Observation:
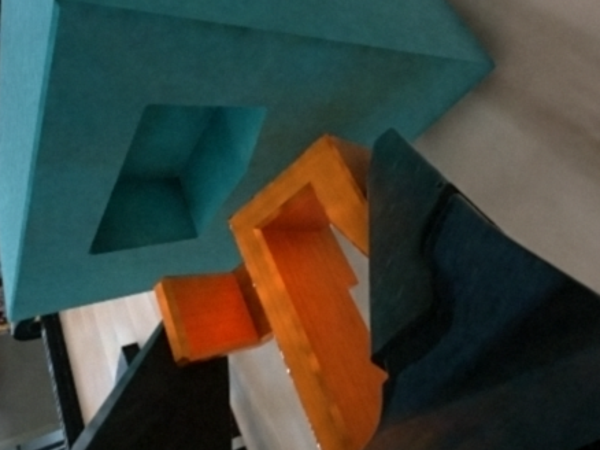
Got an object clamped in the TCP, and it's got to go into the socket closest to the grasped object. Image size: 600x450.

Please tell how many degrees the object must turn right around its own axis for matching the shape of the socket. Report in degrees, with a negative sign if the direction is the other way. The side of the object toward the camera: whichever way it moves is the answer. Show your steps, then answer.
Across its leading end, its midline runs from [195, 281] to [363, 144]
Matched to the socket, that would run from [224, 276] to [333, 141]
So it's rolled about 18° right
=> -18
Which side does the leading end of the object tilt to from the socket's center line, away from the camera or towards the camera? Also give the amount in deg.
away, 3 degrees
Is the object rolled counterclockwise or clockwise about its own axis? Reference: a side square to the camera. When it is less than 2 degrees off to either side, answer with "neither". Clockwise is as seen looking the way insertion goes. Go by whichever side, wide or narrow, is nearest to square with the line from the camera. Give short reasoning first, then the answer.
Across its leading end, its midline runs from [195, 281] to [363, 144]
Square to the camera, that would run from [151, 274] to [380, 170]
So it's rolled about 35° counterclockwise
=> counterclockwise
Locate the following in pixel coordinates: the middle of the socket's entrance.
[179, 190]
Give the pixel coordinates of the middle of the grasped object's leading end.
[269, 221]
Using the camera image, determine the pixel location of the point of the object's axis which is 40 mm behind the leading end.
[360, 424]
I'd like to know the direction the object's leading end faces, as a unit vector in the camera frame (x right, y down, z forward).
[-0.40, -0.80, 0.44]
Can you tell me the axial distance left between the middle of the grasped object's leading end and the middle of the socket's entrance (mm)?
13.7 mm
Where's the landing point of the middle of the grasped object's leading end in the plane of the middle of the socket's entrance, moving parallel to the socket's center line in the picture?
[246, 166]
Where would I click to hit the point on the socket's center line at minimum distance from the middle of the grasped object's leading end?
[197, 248]
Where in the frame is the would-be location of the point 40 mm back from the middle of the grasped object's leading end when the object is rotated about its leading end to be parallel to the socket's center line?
[352, 427]
